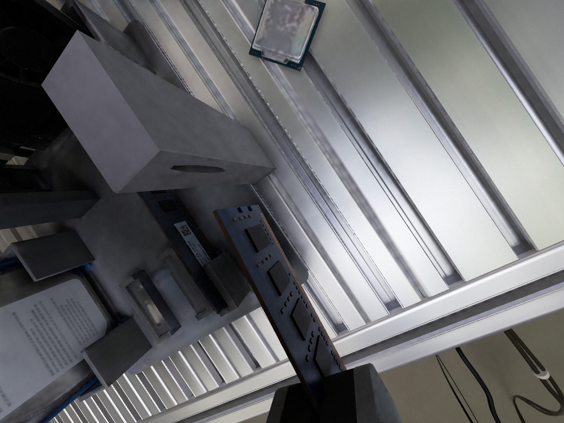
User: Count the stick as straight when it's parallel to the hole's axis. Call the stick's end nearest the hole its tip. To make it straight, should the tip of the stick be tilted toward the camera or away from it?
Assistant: The tip should be tilted 3° toward the camera.
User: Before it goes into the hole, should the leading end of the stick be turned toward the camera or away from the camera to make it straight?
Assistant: toward
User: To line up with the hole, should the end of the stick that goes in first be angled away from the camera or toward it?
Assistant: toward
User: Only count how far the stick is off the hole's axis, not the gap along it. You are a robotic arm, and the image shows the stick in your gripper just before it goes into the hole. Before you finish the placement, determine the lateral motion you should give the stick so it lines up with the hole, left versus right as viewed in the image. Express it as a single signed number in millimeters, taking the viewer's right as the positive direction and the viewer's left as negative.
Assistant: -3 mm
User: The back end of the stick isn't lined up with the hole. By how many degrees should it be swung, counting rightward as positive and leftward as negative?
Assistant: +6°
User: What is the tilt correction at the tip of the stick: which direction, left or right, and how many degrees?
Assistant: Left, 6°
